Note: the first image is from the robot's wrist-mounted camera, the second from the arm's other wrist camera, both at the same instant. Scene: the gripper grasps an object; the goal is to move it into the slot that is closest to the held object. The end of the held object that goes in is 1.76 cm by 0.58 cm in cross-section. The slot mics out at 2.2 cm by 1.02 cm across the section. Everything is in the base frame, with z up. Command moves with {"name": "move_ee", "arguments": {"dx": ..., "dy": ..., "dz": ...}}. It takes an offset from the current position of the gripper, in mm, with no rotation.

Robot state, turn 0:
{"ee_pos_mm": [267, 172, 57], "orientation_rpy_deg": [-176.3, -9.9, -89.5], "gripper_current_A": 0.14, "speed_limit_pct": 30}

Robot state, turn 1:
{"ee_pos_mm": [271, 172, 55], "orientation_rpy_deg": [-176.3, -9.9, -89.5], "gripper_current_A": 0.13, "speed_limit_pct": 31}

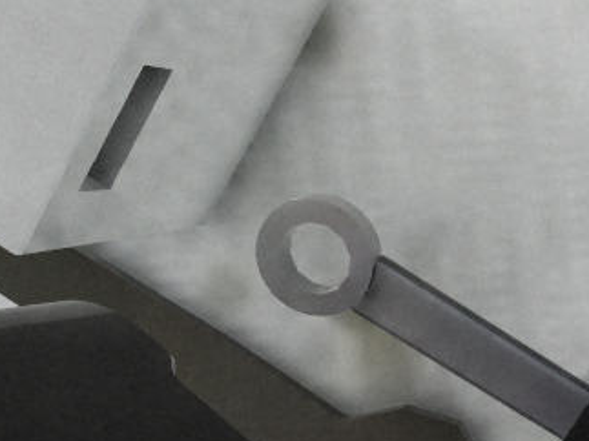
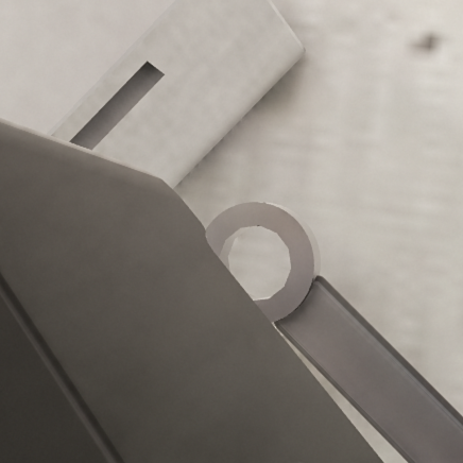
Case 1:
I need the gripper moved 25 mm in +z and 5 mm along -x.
{"name": "move_ee", "arguments": {"dx": -5, "dy": 0, "dz": 25}}
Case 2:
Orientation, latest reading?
[-176.3, -9.9, -89.5]
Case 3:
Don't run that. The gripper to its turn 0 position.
{"name": "move_ee", "arguments": {"dx": -4, "dy": 0, "dz": 2}}
